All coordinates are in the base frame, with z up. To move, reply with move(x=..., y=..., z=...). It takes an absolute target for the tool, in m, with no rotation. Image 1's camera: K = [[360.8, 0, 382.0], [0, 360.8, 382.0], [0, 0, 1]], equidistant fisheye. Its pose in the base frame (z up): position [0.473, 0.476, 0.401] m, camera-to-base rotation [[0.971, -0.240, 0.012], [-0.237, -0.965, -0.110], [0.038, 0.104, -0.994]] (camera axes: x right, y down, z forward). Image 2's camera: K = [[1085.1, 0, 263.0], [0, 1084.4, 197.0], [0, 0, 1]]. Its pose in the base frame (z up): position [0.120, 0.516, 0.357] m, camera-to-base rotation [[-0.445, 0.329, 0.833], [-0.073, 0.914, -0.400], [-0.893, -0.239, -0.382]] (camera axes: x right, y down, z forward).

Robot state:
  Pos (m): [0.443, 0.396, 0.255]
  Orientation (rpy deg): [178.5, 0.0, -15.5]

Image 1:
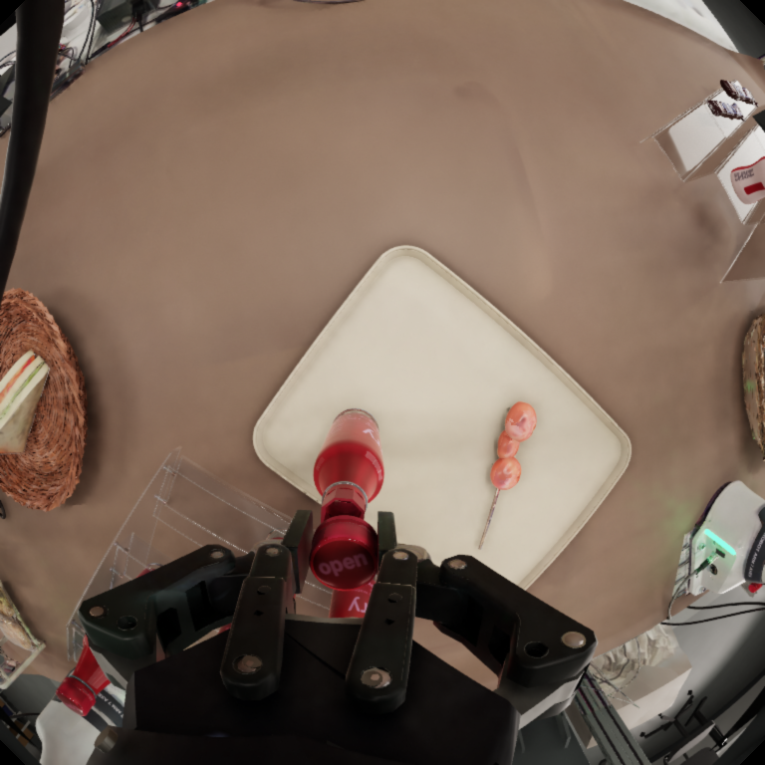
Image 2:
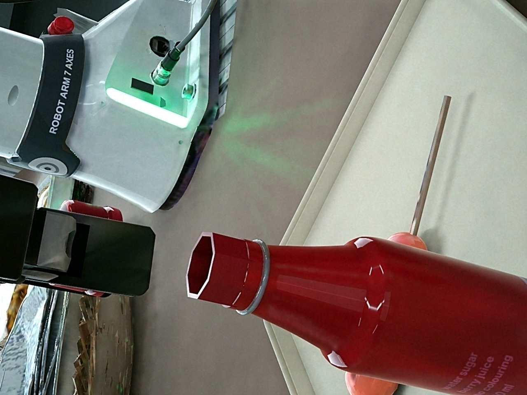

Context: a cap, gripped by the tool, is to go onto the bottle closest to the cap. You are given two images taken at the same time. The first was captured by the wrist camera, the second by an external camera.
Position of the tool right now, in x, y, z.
[0.443, 0.396, 0.255]
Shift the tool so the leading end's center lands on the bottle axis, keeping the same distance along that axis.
move(x=0.439, y=0.394, z=0.255)
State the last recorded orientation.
[178.5, 0.0, -15.5]
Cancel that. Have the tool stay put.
move(x=0.443, y=0.396, z=0.255)
